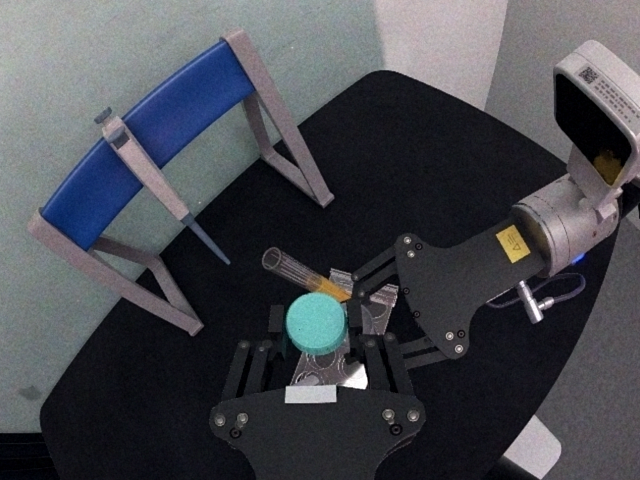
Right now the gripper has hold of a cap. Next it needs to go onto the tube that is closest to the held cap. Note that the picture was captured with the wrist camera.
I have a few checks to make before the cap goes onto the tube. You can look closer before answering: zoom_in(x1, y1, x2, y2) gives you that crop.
zoom_in(210, 250, 380, 420)
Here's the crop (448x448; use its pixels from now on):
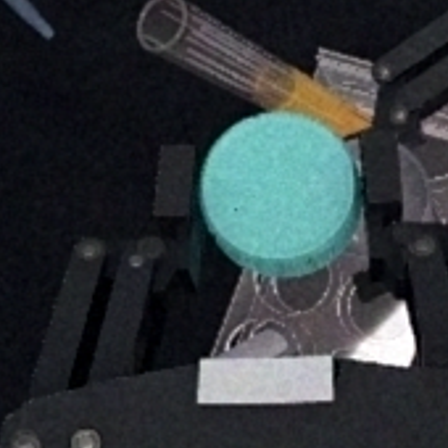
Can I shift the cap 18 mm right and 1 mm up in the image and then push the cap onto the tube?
No. Swing the cap's back end 6° left and 6° down in the image, pivoting on its leading end. Then make that move, and guide it straight on.
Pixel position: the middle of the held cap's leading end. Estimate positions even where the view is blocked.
(284, 201)
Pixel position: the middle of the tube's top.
(368, 198)
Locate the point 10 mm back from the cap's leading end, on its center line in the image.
(279, 189)
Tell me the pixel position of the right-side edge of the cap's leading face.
(362, 200)
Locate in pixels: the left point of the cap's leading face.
(206, 200)
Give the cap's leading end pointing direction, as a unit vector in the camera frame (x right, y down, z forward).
[0.08, 0.52, 0.85]
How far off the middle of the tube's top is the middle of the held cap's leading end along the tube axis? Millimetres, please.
Can't tell exactly from nearly end-on: probably 1 to 19 mm. A look from the side would settle it.
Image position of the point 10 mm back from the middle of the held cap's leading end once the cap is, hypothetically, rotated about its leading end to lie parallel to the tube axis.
(274, 194)
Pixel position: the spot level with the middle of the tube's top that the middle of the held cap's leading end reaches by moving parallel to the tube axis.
(289, 204)
